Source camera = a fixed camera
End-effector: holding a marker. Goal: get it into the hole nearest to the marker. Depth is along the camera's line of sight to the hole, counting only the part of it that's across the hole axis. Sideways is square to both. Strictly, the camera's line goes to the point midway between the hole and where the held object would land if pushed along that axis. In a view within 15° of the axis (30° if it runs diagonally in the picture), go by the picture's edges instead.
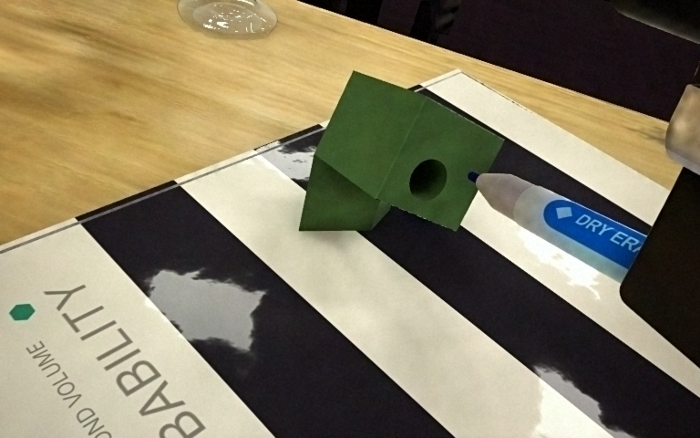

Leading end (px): (470, 174)
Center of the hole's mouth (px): (428, 180)
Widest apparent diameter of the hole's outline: 44 px
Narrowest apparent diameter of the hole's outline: 35 px
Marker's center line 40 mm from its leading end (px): (596, 240)
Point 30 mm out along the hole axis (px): (505, 224)
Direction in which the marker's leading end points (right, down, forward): [-0.42, -0.37, 0.83]
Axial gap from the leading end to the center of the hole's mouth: 5.3 mm
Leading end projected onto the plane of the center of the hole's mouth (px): (457, 168)
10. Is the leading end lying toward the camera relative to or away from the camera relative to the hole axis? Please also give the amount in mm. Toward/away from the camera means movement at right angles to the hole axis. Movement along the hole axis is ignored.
Away, 6.3 mm
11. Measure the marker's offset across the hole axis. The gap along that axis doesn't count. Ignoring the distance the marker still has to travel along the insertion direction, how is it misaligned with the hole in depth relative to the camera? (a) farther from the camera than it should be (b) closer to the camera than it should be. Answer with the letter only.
a
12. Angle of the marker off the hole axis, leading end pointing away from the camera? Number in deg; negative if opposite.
-1
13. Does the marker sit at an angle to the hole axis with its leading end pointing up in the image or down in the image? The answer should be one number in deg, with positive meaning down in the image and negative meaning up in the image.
0
